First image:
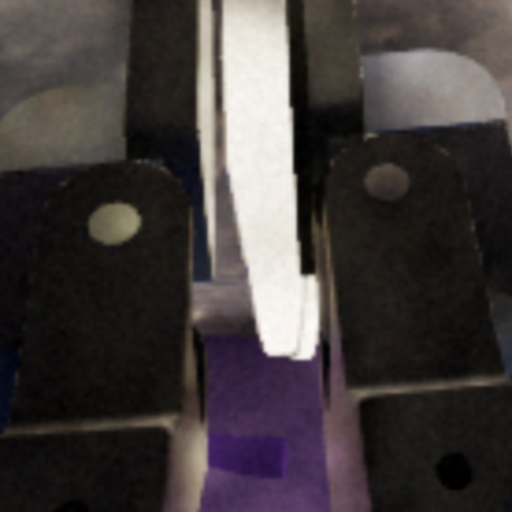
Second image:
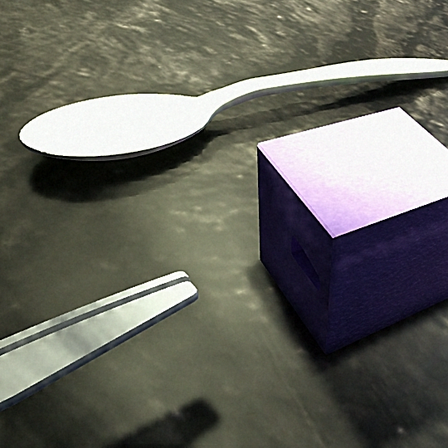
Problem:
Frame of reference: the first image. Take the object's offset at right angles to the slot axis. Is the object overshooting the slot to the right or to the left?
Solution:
right

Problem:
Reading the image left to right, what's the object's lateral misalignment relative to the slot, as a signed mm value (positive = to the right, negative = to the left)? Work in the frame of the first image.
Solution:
+4 mm

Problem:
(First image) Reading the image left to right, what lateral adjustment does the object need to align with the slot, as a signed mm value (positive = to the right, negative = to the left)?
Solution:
-4 mm

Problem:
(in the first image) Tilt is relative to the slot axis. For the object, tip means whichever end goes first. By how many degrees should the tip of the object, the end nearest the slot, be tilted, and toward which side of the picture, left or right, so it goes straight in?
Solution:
8.0° to the left

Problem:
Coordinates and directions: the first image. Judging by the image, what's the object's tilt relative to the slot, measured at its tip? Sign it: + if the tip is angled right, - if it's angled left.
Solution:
8.0°

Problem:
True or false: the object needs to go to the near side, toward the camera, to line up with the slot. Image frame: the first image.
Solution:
False

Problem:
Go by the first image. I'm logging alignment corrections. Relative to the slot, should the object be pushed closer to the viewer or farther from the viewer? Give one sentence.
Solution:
It should be pushed farther from the viewer.

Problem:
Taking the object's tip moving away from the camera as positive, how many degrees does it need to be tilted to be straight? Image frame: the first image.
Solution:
-1.8°

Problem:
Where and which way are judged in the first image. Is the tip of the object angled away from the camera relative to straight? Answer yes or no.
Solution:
yes

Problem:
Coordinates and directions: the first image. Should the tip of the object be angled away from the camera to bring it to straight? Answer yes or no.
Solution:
no
